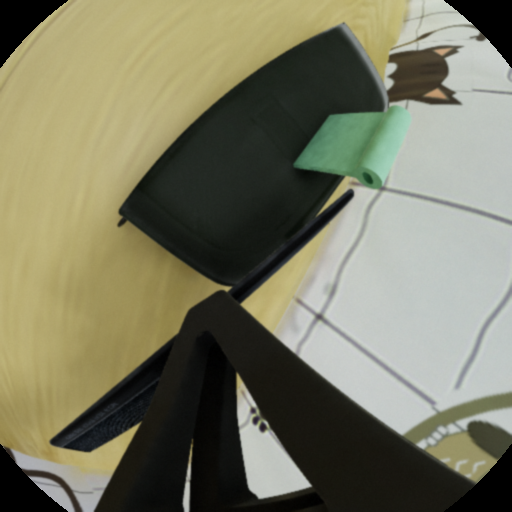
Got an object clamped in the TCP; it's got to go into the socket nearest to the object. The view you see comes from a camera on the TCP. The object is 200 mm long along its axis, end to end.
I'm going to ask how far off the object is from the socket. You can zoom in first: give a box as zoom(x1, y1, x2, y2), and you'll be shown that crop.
zoom(250, 140, 390, 280)
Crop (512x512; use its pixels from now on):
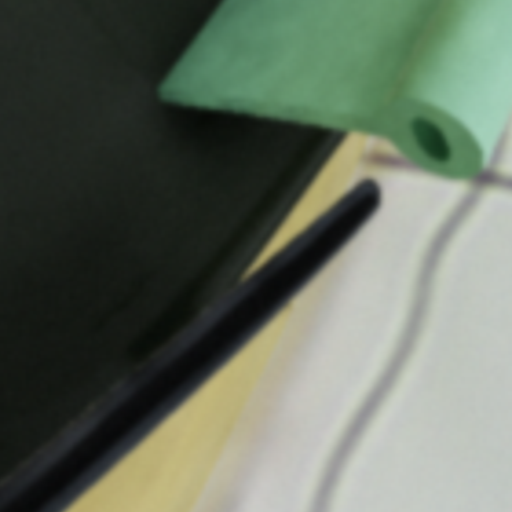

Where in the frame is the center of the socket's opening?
(431, 140)

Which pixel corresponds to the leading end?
(376, 189)

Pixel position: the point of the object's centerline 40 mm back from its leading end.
(111, 425)

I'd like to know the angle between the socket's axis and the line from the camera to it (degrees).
57°

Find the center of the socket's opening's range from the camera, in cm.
9.5 cm

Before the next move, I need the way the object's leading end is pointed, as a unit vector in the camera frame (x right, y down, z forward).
[0.76, -0.64, 0.16]

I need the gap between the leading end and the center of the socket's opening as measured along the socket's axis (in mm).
9.1 mm

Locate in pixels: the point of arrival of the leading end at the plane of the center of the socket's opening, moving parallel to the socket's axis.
(410, 130)

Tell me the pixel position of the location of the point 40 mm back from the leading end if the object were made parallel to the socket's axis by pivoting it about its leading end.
(180, 502)

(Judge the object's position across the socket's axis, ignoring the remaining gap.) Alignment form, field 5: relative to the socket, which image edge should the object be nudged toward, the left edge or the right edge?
Right edge

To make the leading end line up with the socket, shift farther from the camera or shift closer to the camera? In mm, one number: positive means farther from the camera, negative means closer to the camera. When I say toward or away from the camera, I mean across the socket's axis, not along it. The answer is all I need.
-0.4

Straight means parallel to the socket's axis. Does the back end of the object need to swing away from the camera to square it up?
Yes

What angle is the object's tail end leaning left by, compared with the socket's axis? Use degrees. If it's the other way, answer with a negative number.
13

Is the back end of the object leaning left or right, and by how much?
Left, 13°
